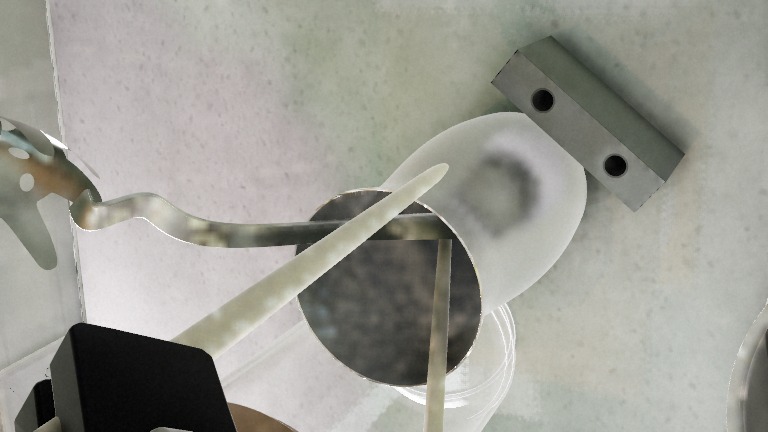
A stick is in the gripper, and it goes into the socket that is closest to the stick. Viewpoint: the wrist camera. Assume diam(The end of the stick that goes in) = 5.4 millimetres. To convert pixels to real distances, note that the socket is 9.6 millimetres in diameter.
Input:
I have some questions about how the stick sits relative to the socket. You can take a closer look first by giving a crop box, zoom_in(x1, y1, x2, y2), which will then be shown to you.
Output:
zoom_in(370, 70, 570, 270)
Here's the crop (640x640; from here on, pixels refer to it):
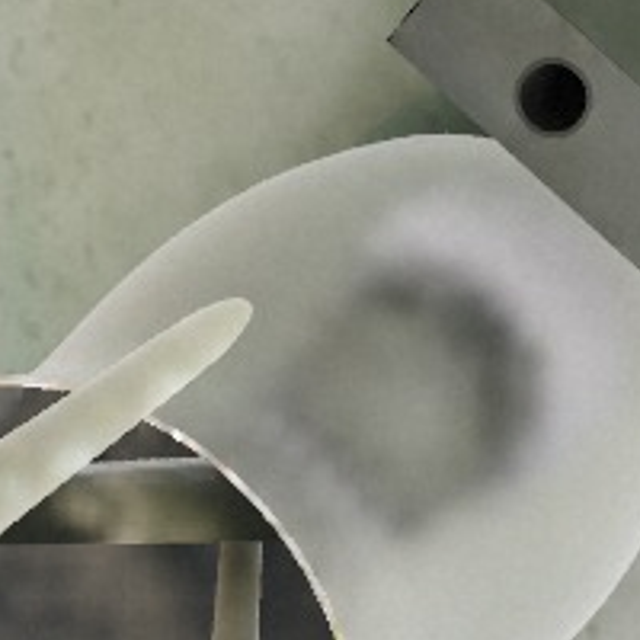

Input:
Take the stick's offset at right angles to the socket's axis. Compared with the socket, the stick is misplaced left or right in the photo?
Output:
Left

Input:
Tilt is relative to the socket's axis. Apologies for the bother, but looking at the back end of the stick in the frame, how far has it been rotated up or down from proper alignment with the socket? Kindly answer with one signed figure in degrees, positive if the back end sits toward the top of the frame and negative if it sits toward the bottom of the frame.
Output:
+6°

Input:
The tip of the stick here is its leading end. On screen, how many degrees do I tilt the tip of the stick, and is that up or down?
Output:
6°, up

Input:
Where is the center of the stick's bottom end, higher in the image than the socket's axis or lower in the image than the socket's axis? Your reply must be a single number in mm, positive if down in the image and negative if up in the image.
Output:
3.3

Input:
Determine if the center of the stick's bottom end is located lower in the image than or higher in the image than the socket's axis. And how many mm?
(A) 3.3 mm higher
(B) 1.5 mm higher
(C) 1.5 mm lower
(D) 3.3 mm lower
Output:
D

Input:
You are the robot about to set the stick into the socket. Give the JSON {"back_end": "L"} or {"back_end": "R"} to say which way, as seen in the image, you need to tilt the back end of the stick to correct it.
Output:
{"back_end": "L"}
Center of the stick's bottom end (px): [241, 309]
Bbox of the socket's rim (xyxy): [519, 63, 586, 132]
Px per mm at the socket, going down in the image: 7.0
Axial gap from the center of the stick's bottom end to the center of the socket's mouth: 111.6 mm
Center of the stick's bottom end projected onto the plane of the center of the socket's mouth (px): [542, 120]
